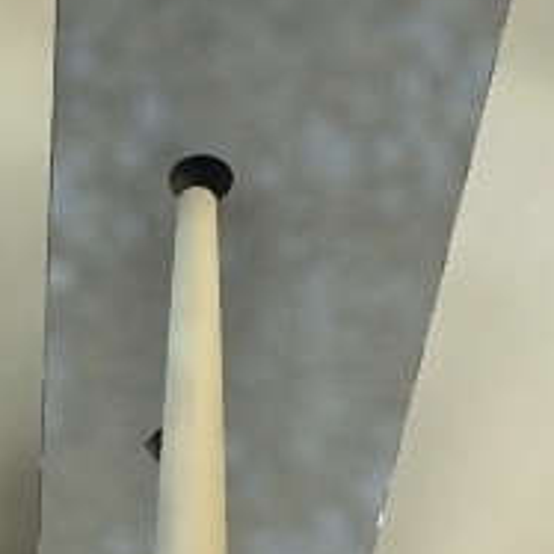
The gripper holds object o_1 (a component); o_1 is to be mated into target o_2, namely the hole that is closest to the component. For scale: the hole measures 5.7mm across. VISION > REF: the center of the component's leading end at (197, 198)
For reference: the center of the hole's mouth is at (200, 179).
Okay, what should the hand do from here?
Shift the component 2 mm toward the viewer. Then guide it straight in.
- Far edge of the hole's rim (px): (201, 204)
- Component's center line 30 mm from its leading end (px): (192, 450)
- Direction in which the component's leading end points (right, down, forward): [0.09, -0.66, 0.75]
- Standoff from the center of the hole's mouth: 0 mm
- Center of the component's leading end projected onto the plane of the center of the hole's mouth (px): (197, 197)
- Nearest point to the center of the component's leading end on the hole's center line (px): (200, 181)
